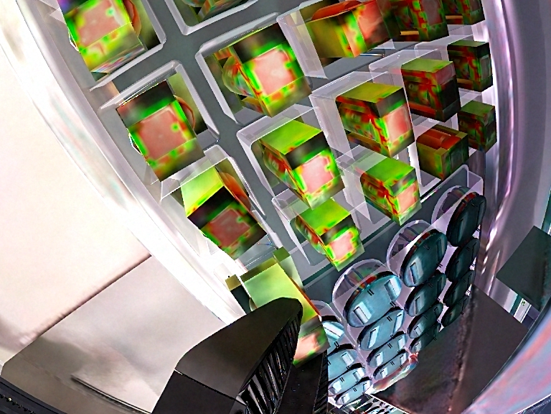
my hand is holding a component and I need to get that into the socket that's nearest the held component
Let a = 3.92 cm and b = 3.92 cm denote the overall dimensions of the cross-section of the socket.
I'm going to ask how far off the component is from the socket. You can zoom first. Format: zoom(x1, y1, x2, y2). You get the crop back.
zoom(130, 194, 350, 414)
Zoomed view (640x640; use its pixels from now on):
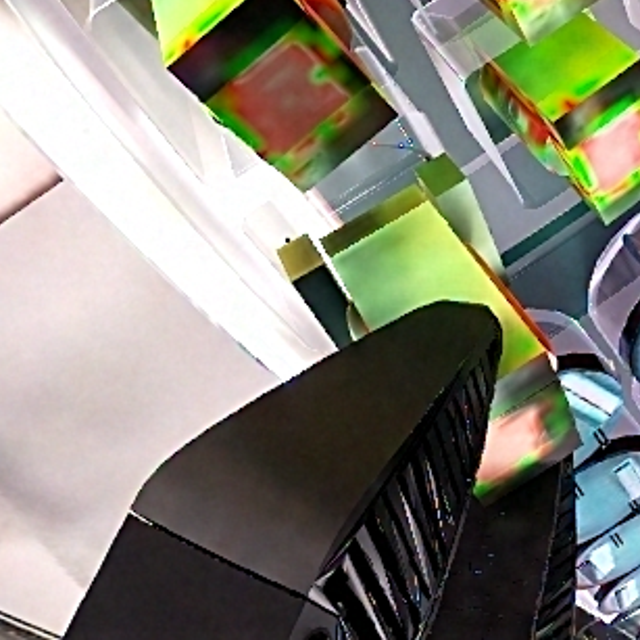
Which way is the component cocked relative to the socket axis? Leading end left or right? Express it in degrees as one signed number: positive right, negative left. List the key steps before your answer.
Leading end at (380, 241)
50 mm back along its center line: (506, 427)
If it were straight, that would be at (489, 436)
The difference has a component of 18.8 px right
At about 6.54 px/mm, that's 18.8 / 6.54 = 2.9 mm
Its rear end leans asin(2.9 / 50) = 3° that way, so its leading end points left
Final answer: -3
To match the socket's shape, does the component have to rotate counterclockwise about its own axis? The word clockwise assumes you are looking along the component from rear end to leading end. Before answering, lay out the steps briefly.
Across its leading end, its midline runs from (312, 281) to (448, 200)
Matched to the socket, that would run from (315, 285) to (446, 196)
So it's rolled about 5° clockwise
Final answer: yes
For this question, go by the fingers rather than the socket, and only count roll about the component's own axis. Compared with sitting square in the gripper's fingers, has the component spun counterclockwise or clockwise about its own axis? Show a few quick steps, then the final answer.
Across its leading end, its midline runs from (312, 281) to (448, 200)
Square in the fingers, that would run from (315, 285) to (445, 195)
So it's rolled about 6° clockwise
Final answer: clockwise
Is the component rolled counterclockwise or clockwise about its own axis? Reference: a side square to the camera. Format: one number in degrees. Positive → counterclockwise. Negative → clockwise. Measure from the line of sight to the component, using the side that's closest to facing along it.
-3
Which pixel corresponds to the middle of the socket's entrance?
(375, 230)
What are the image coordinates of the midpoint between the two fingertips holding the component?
(509, 355)
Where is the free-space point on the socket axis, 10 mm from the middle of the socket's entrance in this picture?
(392, 262)
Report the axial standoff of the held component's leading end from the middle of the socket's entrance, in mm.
3.4 mm
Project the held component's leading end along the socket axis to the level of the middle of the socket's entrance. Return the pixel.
(375, 230)
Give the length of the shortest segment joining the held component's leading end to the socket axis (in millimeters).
0.0 mm
